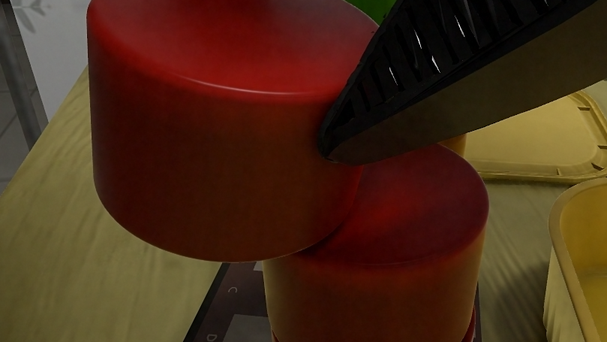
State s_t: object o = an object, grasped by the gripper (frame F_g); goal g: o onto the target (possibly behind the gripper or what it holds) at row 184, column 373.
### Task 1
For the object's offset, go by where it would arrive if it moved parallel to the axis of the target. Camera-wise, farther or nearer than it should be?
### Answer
Nearer

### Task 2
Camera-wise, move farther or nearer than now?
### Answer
Farther

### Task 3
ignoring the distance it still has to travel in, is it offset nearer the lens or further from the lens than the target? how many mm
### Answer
nearer the lens, 1.7 mm

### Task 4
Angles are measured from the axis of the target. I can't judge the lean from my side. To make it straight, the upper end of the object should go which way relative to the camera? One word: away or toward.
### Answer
away

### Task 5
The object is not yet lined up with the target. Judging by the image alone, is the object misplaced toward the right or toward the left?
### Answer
Toward the left

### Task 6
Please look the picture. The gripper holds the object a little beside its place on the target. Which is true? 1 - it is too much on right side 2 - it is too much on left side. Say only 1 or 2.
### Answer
2

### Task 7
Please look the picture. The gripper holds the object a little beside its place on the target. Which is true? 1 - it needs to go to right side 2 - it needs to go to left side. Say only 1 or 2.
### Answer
1

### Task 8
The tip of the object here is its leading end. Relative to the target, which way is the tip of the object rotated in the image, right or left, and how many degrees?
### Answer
Left, 11 degrees

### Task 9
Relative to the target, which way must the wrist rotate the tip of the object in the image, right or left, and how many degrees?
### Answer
Right, 11 degrees

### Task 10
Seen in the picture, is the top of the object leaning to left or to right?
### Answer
right
